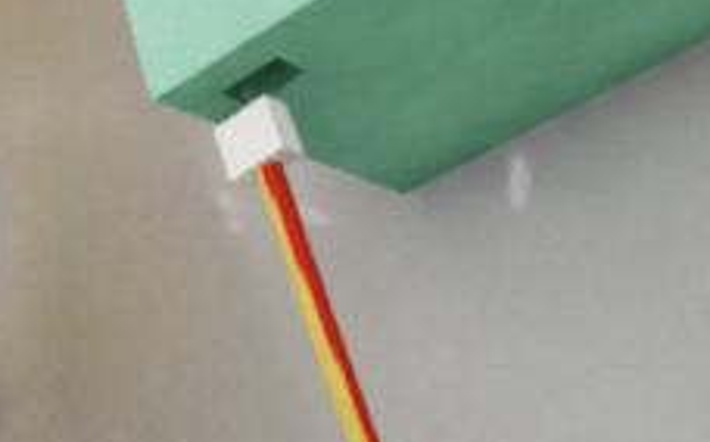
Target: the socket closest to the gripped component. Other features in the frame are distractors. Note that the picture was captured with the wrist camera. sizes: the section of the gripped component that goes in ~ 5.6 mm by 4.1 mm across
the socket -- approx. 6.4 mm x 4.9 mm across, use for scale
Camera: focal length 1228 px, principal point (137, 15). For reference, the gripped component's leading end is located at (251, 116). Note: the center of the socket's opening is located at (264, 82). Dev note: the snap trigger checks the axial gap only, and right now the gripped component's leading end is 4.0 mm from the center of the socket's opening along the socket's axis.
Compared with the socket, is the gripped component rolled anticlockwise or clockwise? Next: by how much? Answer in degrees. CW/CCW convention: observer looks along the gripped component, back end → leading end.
anticlockwise, 3 degrees
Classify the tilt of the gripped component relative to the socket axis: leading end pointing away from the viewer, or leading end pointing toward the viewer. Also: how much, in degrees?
away, 7 degrees
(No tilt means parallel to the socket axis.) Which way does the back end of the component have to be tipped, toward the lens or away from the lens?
Away from the lens
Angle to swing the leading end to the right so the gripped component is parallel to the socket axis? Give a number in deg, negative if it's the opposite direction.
-2
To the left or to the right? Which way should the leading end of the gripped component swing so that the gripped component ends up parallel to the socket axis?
left
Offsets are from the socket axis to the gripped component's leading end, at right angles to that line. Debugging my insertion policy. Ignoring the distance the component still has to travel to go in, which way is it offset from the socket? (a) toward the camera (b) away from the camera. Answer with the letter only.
a
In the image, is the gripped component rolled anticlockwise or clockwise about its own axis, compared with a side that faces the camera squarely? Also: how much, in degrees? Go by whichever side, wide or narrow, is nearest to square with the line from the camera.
anticlockwise, 33 degrees
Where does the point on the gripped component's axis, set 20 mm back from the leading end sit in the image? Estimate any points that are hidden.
(313, 338)
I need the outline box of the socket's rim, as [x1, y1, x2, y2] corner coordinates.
[220, 58, 303, 103]
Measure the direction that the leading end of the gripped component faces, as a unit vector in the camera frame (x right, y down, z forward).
[-0.17, -0.76, 0.63]
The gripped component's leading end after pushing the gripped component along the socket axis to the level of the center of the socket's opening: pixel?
(238, 75)
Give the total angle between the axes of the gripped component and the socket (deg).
7 degrees
